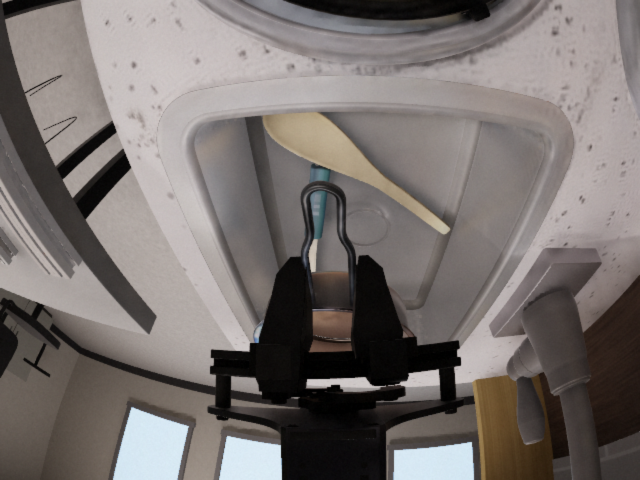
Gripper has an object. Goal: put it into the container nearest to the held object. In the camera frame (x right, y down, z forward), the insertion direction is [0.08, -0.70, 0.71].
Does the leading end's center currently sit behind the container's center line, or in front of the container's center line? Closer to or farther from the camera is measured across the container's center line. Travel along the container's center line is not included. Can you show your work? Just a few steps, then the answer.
Leading end at [336, 310], container at [364, 303]
Gap along the axis ≈ 0.6 mm
Pushed straight in, it lands at [336, 309]
Its miss has a component of 6.0 px away from the viewer
Scale that way ≈ 0.81 px/mm
Offset = 6.0 / 0.81 = 7.4 mm
Answer: Behind

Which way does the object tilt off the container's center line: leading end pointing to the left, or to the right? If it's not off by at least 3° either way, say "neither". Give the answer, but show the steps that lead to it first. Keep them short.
Leading end at [336, 310]
20 mm back along its center line: [335, 337]
If it were straight, that would be at [335, 337]
The difference has a component of 0.2 px to the left
At about 1.62 px/mm, that's 0.2 / 1.62 = 0.1 mm
Its tail end leans asin(0.1 / 20) = 0° that way
Answer: neither

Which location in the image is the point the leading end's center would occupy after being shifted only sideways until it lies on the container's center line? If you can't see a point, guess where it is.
[364, 304]
